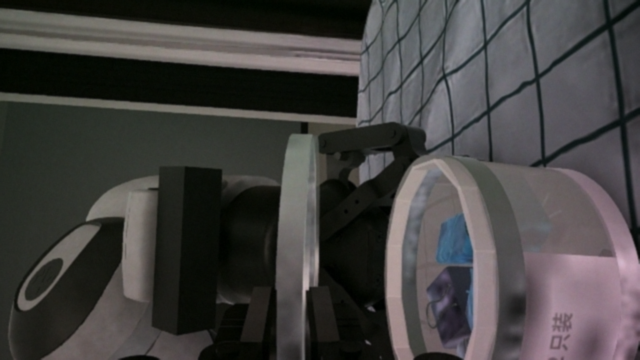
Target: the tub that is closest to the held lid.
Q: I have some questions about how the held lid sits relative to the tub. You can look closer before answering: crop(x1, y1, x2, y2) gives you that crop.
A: crop(250, 30, 580, 360)
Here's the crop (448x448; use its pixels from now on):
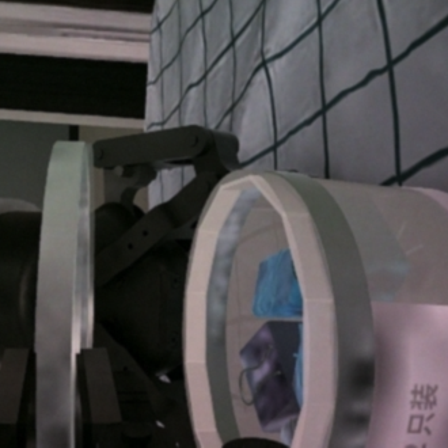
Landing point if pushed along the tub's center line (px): [242, 332]
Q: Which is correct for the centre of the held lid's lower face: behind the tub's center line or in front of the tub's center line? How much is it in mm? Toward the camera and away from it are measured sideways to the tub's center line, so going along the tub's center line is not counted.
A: In front, 7.2 mm
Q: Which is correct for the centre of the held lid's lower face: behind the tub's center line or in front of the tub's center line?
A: In front
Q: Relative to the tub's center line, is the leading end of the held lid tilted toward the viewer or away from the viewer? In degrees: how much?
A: Toward, 12°
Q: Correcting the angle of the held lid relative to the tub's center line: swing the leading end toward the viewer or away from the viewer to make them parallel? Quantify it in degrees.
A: Away, 12°
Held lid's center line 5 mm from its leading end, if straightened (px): [70, 328]
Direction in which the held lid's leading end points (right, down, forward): [1.00, 0.02, -0.03]
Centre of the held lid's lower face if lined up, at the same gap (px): [83, 330]
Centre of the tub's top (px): [233, 333]
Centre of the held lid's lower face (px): [88, 328]
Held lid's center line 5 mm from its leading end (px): [70, 328]
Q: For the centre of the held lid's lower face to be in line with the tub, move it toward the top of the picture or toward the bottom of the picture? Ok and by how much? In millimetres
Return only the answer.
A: Down, 0.5 mm
